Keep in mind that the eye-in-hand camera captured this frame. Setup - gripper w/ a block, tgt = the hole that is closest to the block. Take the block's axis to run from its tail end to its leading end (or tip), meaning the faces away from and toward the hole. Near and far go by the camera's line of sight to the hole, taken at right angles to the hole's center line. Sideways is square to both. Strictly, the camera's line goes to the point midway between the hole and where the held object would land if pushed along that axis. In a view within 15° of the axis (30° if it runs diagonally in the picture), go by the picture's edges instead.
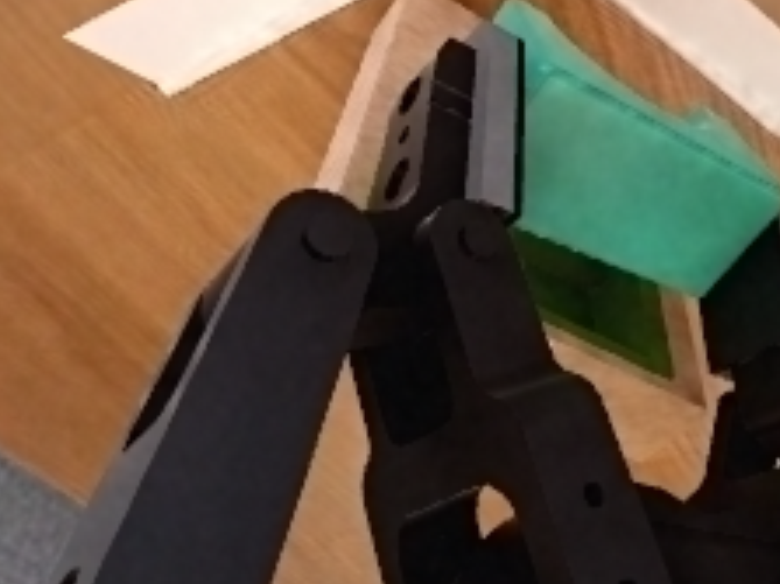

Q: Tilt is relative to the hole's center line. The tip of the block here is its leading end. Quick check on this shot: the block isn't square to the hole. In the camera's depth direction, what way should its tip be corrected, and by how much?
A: Away from the camera, 8°
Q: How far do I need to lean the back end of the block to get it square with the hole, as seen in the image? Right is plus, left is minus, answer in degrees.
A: 6°
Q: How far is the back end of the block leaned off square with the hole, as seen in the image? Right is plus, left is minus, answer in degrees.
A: -6°
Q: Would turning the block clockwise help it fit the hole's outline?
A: Yes.
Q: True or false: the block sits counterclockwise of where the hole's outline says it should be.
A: True.
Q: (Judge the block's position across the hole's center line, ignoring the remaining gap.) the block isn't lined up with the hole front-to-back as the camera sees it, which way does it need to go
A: back, away from the camera
